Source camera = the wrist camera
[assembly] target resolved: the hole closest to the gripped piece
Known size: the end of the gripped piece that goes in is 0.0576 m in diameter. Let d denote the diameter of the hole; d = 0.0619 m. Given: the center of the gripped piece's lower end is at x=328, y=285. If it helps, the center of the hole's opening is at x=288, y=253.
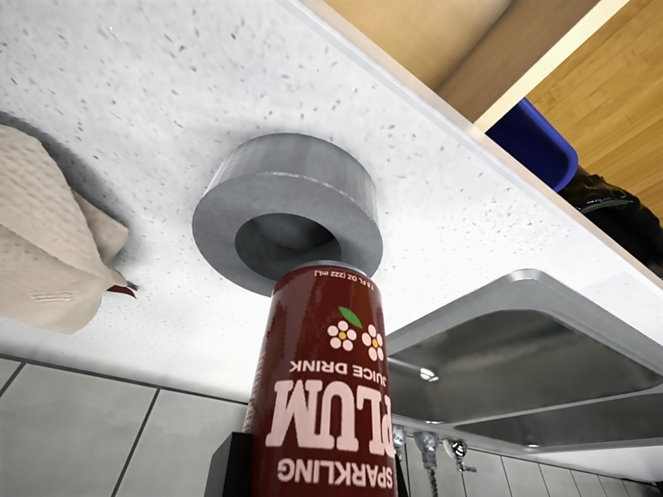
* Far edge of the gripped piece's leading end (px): x=322, y=305
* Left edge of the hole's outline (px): x=235, y=245
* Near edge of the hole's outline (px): x=291, y=213
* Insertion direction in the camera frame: [0.06, -0.74, 0.67]
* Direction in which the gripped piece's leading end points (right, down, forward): [0.05, -0.76, 0.64]
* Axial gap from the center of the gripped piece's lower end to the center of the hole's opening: 18.0 mm
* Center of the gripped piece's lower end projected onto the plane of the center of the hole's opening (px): x=330, y=260
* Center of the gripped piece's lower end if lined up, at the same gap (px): x=283, y=278
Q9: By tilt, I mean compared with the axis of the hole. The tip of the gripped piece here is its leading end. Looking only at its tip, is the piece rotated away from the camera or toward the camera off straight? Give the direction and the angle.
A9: Toward the camera, 2°
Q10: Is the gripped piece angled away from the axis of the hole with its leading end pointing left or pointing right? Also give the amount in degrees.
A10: Left, 1°
